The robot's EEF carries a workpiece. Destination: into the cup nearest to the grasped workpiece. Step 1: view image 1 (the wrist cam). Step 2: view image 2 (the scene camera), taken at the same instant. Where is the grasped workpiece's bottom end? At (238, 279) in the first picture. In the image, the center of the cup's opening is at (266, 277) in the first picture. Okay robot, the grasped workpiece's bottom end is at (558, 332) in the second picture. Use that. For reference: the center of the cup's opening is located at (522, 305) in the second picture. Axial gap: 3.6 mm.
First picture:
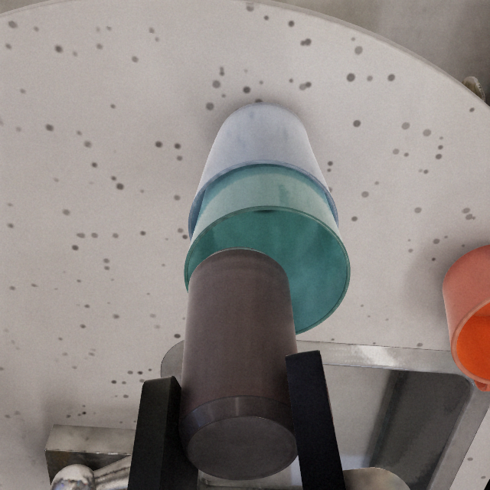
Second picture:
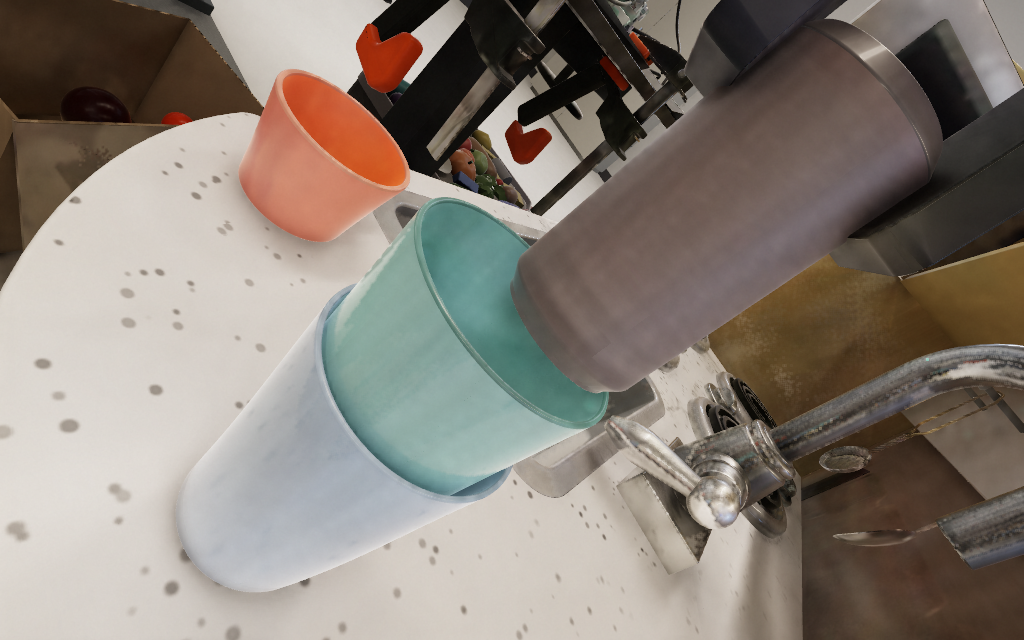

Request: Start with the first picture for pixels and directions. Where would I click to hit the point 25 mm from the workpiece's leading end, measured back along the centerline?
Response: (240, 346)

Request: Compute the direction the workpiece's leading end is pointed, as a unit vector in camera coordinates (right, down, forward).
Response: [-0.02, -0.62, 0.79]

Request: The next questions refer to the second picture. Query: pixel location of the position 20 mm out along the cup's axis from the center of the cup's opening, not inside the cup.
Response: (612, 234)

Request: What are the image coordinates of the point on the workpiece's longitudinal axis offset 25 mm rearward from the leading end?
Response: (684, 236)

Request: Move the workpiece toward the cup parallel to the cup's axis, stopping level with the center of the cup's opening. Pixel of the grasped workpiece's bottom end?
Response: (542, 344)

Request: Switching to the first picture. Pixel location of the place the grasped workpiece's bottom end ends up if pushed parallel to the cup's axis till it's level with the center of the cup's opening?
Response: (239, 271)

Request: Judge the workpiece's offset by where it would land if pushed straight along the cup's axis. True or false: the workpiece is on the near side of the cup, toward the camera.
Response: True

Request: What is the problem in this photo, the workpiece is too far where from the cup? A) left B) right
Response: A

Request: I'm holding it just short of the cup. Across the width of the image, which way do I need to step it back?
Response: To the right.

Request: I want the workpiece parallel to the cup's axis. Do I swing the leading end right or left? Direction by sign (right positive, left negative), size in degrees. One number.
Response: 2

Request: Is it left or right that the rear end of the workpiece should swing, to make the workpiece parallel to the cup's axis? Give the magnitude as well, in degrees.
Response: 2° left

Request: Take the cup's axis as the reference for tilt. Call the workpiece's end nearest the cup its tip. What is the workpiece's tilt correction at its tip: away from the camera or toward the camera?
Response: The tip needs 4° away from the camera.

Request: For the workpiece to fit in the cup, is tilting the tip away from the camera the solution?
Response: Yes

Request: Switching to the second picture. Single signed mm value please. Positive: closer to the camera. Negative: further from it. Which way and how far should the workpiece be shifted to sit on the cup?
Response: -3.3

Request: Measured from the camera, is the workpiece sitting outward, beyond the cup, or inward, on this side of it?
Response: Inward
